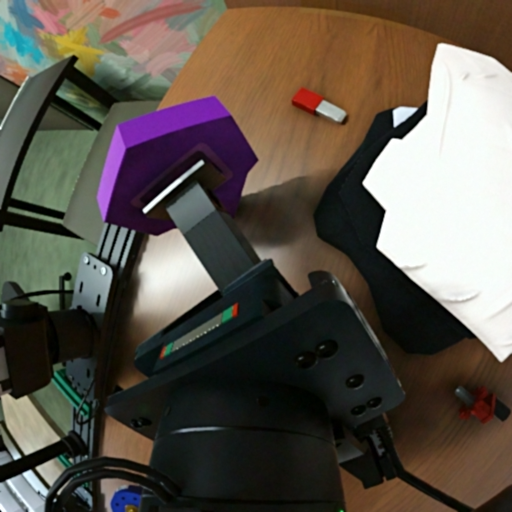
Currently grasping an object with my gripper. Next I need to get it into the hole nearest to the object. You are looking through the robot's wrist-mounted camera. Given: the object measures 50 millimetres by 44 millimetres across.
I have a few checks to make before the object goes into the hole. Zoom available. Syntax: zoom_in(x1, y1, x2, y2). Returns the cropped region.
zoom_in(80, 90, 320, 330)
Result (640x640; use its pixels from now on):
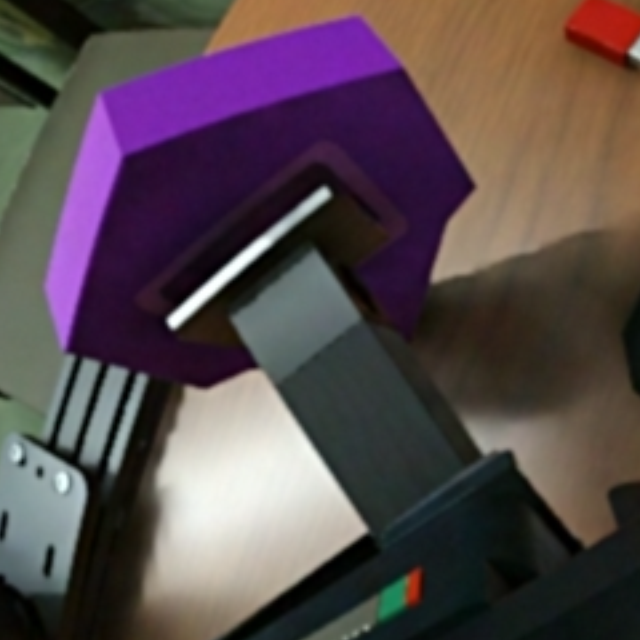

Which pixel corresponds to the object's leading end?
(279, 266)

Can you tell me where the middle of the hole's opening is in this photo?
(280, 258)

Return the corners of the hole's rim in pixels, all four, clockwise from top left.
(153, 295), (319, 156), (393, 231), (254, 337)

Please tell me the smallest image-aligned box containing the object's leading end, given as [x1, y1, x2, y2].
[160, 176, 382, 334]

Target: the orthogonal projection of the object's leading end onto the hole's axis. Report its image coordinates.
(287, 271)

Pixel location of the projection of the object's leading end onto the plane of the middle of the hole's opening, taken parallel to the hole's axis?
(272, 253)

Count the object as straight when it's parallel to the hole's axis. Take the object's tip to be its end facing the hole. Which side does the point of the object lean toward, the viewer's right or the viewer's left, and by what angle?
The viewer's left, 5°

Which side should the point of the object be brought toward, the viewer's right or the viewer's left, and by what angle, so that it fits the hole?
The viewer's right, 5°

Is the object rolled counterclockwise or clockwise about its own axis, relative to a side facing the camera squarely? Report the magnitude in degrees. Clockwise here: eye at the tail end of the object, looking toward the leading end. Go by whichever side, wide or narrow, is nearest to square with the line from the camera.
counterclockwise, 14°

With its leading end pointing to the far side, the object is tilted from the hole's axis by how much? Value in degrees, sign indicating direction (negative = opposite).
-10

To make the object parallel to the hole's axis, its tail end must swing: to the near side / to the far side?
near side

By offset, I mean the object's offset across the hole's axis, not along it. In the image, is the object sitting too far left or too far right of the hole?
Left

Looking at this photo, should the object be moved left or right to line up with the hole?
It should be moved right.

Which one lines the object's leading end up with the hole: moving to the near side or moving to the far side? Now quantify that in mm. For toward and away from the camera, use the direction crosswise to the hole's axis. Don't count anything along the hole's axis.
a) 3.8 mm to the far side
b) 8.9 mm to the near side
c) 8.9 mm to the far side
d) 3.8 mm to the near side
a

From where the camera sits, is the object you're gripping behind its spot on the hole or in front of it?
In front
